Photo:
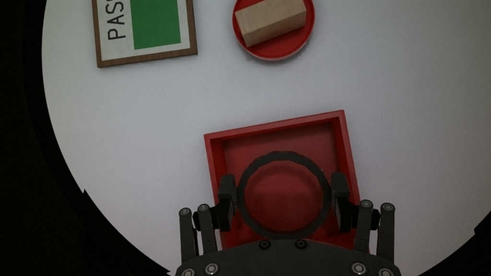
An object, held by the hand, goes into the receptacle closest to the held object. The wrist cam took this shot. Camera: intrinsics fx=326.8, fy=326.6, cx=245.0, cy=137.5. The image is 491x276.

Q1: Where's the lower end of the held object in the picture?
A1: (283, 195)

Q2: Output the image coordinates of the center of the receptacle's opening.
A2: (283, 193)

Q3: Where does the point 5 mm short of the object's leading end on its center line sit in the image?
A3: (283, 198)

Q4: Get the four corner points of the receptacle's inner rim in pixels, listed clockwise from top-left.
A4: (209, 138), (339, 115), (364, 251), (230, 267)

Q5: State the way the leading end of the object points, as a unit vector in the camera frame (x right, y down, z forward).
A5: [0.12, -0.19, 0.97]

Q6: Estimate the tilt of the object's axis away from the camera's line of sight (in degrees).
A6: 20.9 degrees

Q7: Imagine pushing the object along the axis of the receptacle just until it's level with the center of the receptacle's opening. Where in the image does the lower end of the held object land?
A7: (283, 193)

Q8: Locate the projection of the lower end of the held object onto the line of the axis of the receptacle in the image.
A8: (283, 194)

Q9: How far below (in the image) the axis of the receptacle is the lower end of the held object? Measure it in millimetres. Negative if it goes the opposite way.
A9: +0.3
